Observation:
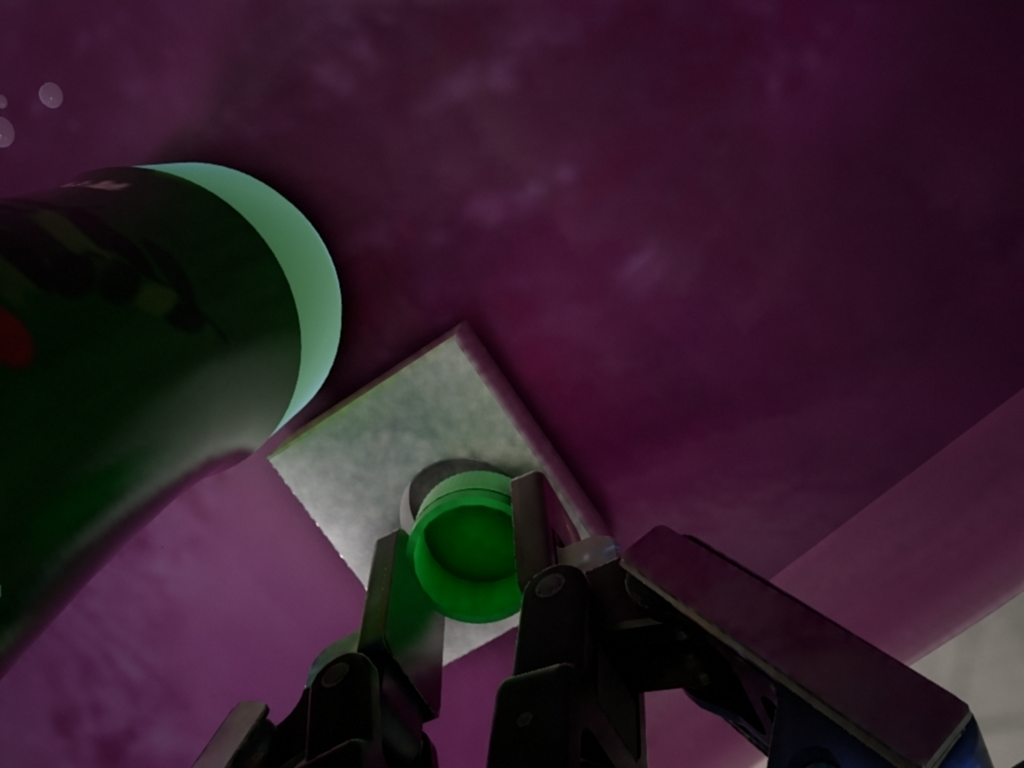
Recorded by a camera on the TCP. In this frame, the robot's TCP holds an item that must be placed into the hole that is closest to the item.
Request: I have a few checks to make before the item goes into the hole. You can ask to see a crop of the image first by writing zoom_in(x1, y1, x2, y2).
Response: zoom_in(320, 330, 610, 620)
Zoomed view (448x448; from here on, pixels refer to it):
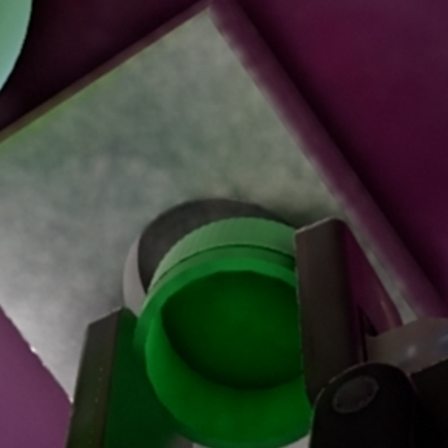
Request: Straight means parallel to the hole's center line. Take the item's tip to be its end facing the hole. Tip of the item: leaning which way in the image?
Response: Left
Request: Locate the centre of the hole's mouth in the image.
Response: (222, 291)
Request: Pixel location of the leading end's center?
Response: (249, 304)
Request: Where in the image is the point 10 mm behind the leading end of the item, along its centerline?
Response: (244, 336)
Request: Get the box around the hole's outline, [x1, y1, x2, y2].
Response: [123, 196, 323, 382]
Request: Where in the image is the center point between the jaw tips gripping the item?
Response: (244, 317)
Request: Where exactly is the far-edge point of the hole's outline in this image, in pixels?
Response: (193, 376)
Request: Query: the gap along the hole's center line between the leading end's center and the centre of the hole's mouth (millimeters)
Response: 2.9
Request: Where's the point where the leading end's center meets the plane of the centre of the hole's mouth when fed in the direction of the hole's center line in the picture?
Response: (252, 296)
